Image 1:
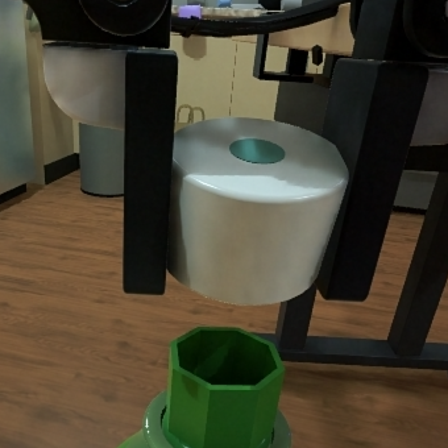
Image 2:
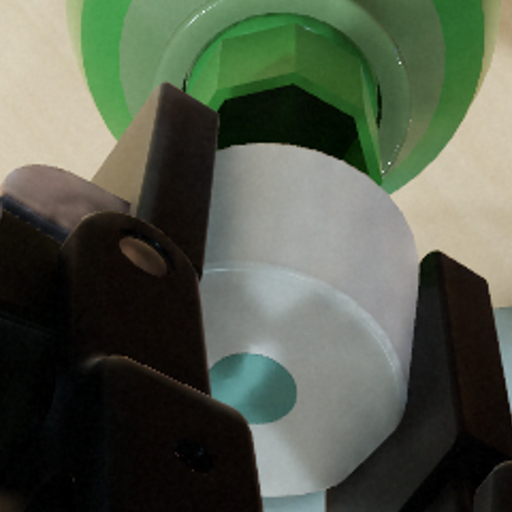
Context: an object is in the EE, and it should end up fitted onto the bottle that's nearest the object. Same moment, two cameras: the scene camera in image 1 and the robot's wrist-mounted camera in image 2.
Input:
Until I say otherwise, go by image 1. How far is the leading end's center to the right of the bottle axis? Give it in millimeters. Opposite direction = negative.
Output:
-0.1
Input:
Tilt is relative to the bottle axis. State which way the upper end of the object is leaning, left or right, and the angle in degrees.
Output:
Right, 2.5 degrees
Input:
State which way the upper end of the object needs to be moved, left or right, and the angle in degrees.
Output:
Left, 2.5 degrees
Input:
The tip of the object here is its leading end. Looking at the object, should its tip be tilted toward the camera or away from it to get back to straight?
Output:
toward
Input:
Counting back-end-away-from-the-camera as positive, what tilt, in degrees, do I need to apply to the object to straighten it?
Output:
13.2 degrees
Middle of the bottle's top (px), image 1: (225, 355)
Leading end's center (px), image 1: (238, 254)
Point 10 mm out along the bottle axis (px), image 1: (231, 314)
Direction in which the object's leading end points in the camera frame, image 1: [-0.06, 0.75, 0.66]
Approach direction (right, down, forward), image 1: [-0.05, 0.88, 0.47]
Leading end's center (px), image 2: (279, 255)
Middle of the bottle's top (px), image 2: (279, 167)
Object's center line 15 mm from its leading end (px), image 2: (259, 349)
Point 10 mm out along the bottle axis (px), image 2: (279, 204)
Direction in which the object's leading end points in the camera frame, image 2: [0.14, -0.49, 0.86]
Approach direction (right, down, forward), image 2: [0.02, -0.31, 0.95]
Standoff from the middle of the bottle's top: 22.7 mm
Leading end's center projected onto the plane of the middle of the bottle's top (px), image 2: (281, 165)
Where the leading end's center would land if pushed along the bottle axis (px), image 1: (225, 354)
